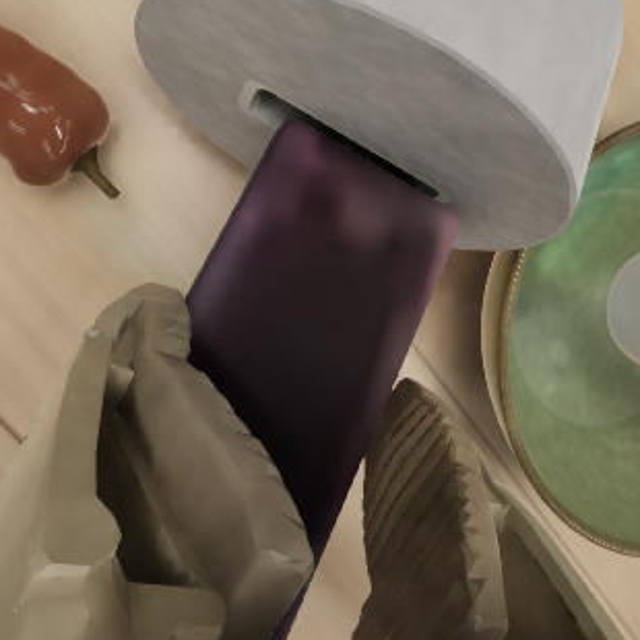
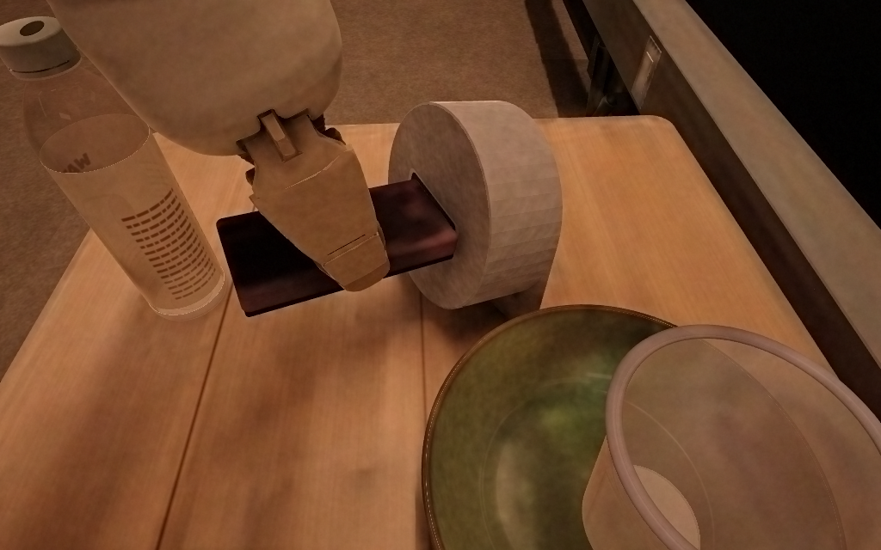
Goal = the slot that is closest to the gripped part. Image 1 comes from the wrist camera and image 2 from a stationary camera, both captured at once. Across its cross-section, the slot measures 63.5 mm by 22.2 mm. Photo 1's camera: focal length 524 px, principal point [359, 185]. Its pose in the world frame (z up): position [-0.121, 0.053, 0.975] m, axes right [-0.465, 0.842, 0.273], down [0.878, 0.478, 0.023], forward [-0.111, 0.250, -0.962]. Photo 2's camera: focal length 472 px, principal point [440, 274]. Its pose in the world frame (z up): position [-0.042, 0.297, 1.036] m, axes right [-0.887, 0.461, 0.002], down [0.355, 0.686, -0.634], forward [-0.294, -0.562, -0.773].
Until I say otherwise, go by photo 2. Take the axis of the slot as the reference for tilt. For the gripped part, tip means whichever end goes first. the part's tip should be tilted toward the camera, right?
no

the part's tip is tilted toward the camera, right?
yes

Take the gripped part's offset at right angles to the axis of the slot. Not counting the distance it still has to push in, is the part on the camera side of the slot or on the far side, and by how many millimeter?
On the camera side, 9.3 mm.

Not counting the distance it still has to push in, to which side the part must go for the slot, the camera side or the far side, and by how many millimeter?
To the far side, 9.3 mm.

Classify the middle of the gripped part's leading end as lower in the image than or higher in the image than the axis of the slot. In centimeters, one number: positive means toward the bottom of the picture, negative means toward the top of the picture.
0.49

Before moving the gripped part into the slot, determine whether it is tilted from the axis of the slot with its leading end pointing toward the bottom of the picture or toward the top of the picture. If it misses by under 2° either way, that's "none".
up
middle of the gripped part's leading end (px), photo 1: [372, 170]
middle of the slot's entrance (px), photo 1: [343, 152]
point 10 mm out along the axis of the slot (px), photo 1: [330, 179]
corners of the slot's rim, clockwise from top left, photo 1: [259, 85], [444, 194], [410, 205], [245, 111]
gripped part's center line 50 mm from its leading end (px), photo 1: [299, 322]
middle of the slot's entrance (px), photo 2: [430, 210]
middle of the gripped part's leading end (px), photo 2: [435, 216]
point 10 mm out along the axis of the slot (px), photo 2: [417, 212]
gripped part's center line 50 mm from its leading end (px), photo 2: [364, 234]
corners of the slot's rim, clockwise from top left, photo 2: [412, 169], [456, 227], [448, 253], [407, 195]
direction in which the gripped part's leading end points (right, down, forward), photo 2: [0.88, -0.26, 0.40]
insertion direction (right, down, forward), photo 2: [0.86, -0.19, 0.47]
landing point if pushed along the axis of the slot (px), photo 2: [437, 216]
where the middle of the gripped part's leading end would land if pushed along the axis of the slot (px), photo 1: [374, 166]

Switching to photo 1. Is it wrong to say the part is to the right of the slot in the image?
No
